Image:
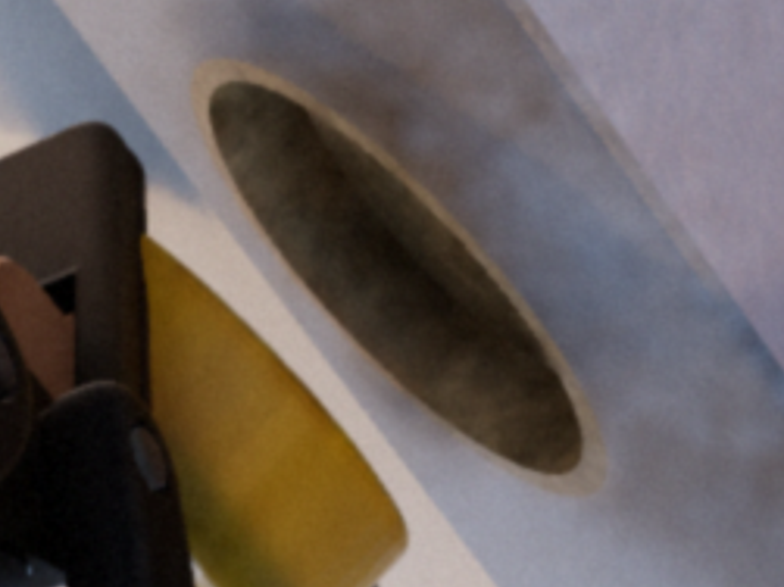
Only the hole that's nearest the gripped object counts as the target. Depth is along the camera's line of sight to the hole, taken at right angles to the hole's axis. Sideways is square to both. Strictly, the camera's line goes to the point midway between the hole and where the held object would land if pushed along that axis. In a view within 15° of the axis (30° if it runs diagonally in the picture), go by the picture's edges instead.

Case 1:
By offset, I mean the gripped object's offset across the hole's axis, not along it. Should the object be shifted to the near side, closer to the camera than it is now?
Yes
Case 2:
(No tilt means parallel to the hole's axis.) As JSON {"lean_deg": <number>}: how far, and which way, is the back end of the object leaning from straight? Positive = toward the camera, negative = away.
{"lean_deg": -2.6}
